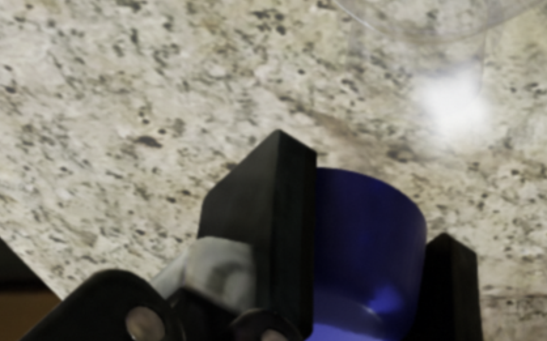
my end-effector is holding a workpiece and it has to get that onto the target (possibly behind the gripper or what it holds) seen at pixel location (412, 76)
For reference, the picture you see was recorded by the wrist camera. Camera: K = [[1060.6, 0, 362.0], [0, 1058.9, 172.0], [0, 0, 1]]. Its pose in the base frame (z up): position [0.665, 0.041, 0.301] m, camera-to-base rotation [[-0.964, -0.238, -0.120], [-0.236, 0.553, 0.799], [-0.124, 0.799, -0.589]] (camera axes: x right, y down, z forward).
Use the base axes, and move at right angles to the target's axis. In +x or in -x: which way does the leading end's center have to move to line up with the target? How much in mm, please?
9 mm -x
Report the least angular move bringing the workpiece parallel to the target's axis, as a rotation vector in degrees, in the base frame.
[0, -1, 0]
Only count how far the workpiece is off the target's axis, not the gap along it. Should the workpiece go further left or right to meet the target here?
right
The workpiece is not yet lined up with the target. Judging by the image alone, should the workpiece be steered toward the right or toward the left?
Toward the right
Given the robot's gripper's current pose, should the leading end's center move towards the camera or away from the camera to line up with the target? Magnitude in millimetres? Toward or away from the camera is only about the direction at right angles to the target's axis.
6 mm towards
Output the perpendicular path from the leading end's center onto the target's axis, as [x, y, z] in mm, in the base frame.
[-8.5, -7.3, 0.0]
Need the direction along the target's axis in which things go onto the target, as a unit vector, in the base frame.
[0.00, 0.00, -1.00]
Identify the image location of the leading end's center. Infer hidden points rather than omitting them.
[336, 220]
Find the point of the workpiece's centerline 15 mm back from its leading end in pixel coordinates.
[322, 297]
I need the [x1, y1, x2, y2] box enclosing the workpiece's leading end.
[246, 165, 427, 269]
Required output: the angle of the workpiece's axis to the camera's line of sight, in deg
57
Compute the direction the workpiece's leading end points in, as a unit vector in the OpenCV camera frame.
[0.14, -0.80, 0.59]
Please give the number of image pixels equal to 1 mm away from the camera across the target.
3.7
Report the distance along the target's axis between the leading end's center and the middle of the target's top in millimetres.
30 mm
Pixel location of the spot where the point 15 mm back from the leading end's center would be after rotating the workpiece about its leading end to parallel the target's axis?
[323, 297]
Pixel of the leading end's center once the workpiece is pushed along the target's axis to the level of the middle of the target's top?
[358, 89]
